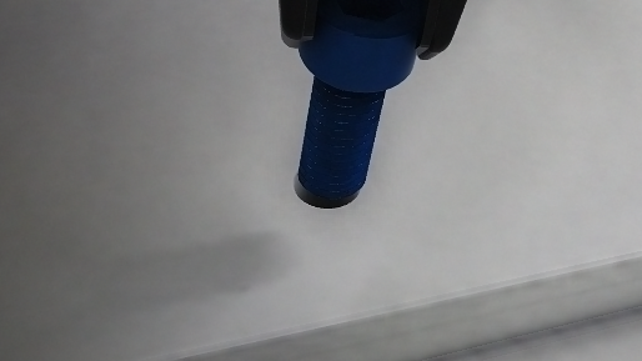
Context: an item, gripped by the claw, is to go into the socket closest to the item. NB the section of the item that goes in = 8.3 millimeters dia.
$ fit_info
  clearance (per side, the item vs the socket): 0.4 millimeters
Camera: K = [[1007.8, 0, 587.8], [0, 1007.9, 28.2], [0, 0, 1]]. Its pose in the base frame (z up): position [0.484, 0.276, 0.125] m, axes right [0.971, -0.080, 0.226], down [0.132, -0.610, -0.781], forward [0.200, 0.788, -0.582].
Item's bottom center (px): (331, 176)
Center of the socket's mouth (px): (327, 182)
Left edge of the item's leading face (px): (297, 172)
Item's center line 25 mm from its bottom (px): (366, 21)
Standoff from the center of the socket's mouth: 12 mm
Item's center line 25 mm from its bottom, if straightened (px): (349, 16)
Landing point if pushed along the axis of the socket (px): (324, 241)
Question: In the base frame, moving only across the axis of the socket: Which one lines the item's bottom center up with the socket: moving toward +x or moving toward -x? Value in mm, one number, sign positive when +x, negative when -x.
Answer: -1
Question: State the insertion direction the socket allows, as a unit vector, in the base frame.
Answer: [0.00, 0.00, -1.00]
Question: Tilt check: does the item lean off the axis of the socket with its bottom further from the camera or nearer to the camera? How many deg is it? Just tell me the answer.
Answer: Further, 1 degree
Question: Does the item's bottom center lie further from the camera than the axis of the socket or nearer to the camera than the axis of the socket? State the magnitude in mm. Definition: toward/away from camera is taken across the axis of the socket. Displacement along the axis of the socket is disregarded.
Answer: Nearer, 10 mm
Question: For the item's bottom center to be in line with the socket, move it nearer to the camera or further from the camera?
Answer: Further
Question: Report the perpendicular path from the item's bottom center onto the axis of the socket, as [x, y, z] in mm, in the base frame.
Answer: [-0.9, 10.4, 0.0]
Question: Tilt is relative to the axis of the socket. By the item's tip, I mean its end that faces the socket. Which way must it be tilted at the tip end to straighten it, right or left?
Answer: right
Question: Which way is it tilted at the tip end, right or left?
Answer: left
